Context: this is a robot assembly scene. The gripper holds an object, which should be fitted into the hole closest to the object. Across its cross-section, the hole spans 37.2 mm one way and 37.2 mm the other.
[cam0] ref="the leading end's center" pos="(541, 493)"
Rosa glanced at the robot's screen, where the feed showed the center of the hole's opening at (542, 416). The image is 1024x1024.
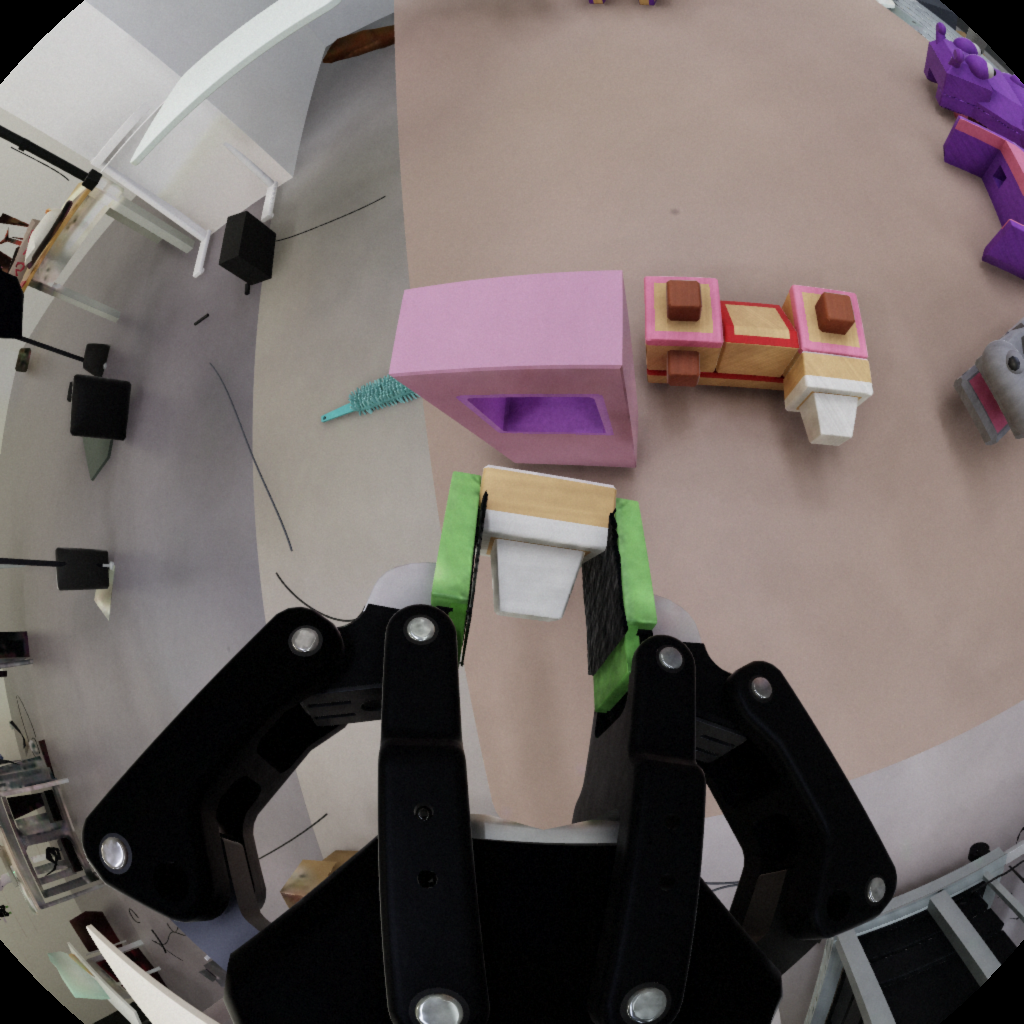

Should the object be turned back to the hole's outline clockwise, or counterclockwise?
counterclockwise
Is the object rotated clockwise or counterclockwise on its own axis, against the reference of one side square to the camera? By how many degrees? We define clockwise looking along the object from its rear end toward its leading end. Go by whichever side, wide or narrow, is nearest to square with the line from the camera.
7° clockwise
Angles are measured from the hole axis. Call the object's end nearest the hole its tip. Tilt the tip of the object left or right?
Left
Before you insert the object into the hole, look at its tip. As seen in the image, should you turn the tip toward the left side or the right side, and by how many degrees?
The left side, 2 degrees
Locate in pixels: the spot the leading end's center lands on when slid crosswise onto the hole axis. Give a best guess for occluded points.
(535, 501)
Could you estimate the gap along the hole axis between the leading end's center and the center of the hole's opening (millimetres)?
27.2
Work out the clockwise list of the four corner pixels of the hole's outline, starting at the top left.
(465, 398), (593, 397), (606, 433), (503, 431)
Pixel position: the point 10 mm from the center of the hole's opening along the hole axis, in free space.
(539, 447)
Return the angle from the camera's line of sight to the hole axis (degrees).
73
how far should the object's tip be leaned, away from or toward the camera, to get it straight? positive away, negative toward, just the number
-11°
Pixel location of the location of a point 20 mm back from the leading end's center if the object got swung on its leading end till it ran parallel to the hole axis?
(535, 570)
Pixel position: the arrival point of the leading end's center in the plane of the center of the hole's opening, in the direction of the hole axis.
(549, 394)
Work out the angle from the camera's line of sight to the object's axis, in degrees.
72
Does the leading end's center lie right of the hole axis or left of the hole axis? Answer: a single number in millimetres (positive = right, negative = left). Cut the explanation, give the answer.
1.6
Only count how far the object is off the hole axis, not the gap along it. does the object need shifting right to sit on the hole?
no
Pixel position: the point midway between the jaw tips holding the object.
(539, 517)
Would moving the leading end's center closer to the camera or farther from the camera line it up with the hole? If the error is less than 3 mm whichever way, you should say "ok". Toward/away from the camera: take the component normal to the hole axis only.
Farther
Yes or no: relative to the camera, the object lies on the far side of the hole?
No
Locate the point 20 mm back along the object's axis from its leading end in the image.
(532, 569)
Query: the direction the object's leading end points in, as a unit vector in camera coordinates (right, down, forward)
[0.13, -0.95, 0.27]
